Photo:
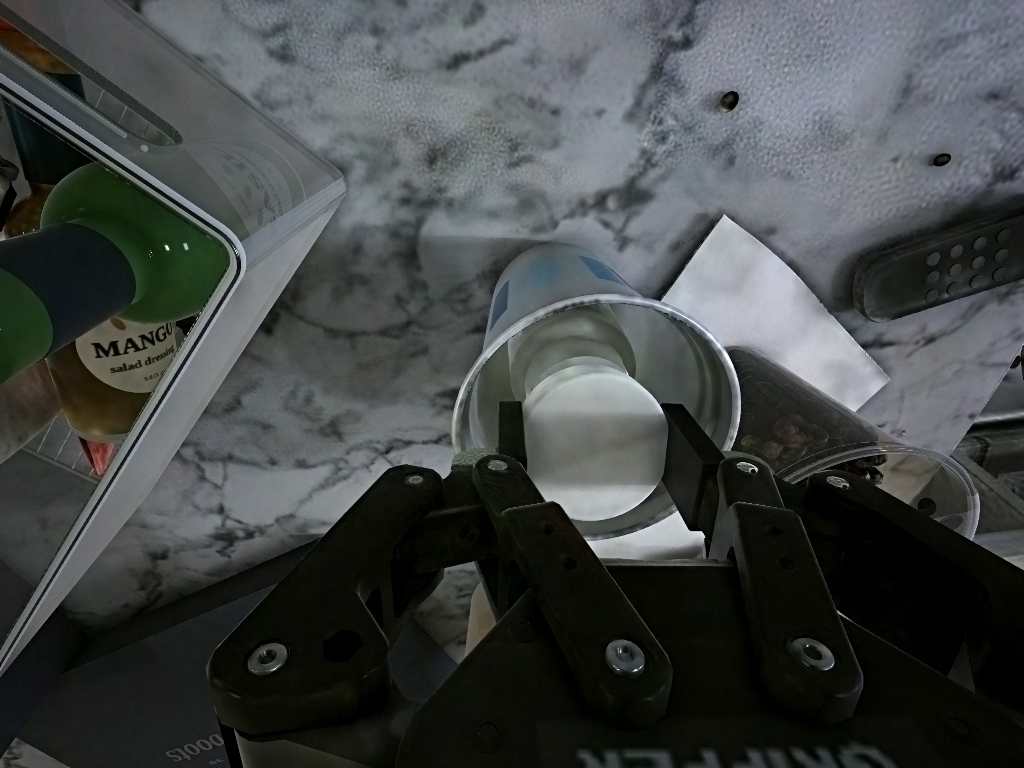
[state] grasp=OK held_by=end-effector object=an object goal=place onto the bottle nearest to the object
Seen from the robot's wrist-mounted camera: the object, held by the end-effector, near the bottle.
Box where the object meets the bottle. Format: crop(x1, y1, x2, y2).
crop(400, 280, 670, 550)
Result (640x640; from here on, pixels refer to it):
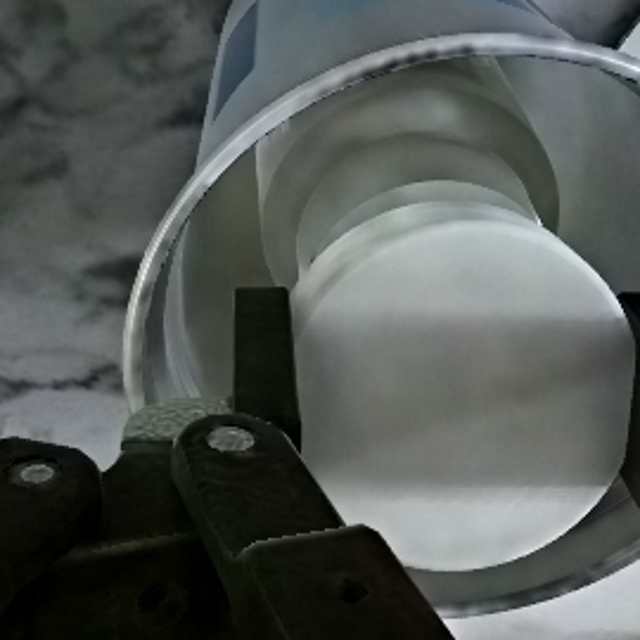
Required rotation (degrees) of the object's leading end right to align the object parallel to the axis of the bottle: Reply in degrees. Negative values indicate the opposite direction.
6
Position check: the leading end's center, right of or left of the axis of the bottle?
Left
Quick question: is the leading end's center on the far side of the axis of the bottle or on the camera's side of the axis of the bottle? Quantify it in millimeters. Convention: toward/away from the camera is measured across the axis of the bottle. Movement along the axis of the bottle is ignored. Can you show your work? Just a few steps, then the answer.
Leading end at [441, 370], bottle at [430, 295]
Gap along the axis ≈ 30.0 mm
Pushed straight on, it lands at [410, 259]
Its miss has a component of 39.9 px towards the camera
Scale that way ≈ 5.4 px/mm
Offset = 39.9 / 5.4 = 7.4 mm
Answer: Camera's side, 7.4 mm
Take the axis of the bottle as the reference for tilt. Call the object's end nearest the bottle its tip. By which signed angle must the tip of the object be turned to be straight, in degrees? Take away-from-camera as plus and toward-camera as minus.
-16°
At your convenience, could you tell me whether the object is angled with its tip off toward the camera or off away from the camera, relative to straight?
Away
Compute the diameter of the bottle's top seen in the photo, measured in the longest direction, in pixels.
258 px
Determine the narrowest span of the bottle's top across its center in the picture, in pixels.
214 px
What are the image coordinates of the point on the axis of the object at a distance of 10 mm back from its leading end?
[456, 394]
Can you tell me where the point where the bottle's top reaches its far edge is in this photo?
[458, 395]
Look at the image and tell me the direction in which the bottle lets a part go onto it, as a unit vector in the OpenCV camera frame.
[-0.04, -0.49, 0.87]
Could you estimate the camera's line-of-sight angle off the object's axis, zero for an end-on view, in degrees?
21°
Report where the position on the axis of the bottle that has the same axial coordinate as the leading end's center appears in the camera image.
[463, 409]
